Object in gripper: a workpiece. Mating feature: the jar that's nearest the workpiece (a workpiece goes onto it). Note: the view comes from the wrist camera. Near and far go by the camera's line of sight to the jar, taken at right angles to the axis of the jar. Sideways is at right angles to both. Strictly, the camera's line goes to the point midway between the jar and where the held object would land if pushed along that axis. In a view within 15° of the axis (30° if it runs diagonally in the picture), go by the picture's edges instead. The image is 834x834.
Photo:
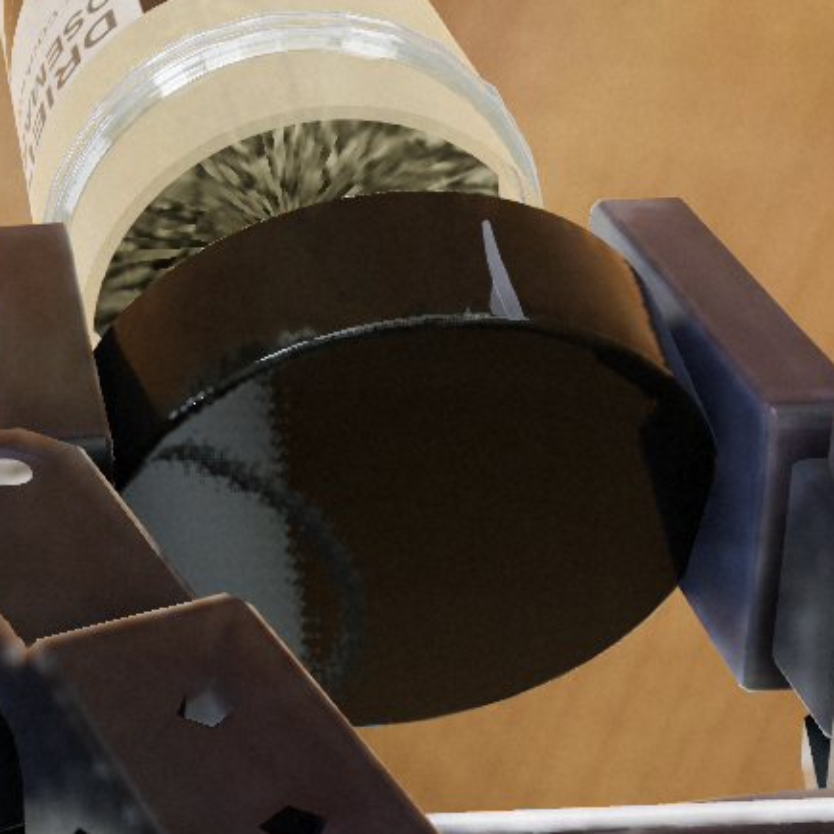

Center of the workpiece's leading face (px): (365, 411)
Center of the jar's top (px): (323, 328)
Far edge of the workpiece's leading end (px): (439, 580)
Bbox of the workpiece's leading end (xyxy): [68, 187, 666, 599]
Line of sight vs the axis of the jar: 33.6 degrees
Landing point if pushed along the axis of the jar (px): (331, 328)
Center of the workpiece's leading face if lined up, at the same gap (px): (356, 410)
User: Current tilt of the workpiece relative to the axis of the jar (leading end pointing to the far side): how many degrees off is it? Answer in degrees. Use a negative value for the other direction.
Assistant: -13.6
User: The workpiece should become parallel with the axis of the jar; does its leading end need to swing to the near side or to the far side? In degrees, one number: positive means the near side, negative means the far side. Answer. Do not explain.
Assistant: -13.6
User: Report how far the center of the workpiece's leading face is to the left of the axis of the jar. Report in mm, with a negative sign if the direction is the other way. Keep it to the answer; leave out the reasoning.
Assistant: -0.6
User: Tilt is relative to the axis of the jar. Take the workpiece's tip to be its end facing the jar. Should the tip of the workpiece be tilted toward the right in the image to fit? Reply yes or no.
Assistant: no
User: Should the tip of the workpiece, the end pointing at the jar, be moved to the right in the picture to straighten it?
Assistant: No
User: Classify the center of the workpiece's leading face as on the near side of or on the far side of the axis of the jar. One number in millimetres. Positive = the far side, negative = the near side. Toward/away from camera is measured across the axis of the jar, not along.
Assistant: 0.3
